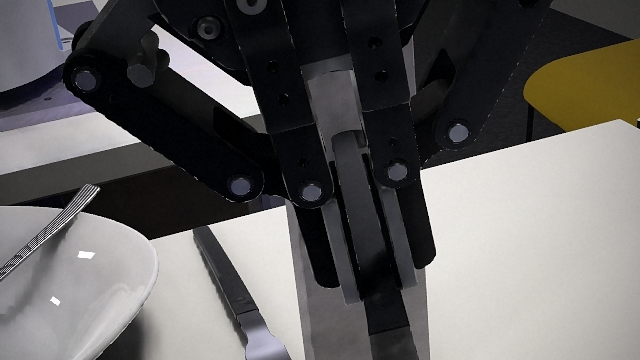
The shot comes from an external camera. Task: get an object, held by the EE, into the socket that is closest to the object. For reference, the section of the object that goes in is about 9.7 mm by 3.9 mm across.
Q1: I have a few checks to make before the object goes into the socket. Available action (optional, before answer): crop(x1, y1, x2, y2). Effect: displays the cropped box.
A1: crop(280, 70, 390, 180)
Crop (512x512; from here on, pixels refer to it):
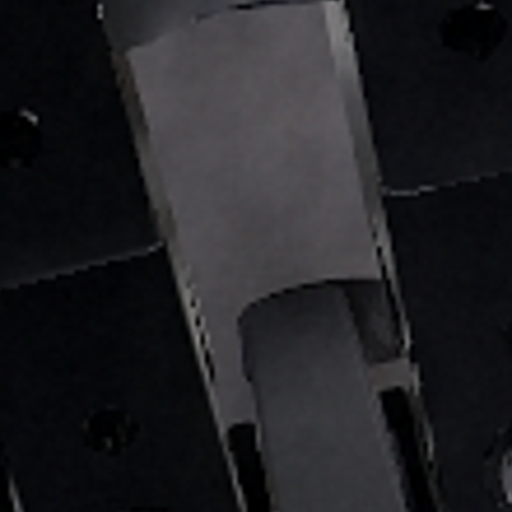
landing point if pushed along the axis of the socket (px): [285, 294]
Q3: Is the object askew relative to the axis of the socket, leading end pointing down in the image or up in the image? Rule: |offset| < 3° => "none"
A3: up
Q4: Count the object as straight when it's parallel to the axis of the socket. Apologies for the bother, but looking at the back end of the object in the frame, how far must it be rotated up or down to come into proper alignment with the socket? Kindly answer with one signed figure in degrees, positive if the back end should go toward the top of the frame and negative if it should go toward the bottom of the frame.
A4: +8°
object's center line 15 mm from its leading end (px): [314, 398]
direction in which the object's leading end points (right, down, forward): [-0.09, -0.53, 0.84]
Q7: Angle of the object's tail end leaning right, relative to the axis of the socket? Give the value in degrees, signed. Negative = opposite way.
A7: -7
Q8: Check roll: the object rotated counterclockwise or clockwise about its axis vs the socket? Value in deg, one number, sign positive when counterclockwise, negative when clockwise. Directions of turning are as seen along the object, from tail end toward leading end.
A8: 9
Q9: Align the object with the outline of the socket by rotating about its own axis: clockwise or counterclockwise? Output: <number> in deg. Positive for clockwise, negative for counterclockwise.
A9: 9
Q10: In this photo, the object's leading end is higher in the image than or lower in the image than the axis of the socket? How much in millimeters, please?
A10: 3.2 mm higher
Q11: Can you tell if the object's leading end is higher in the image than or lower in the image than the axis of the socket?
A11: higher
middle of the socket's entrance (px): [323, 327]
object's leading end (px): [292, 304]
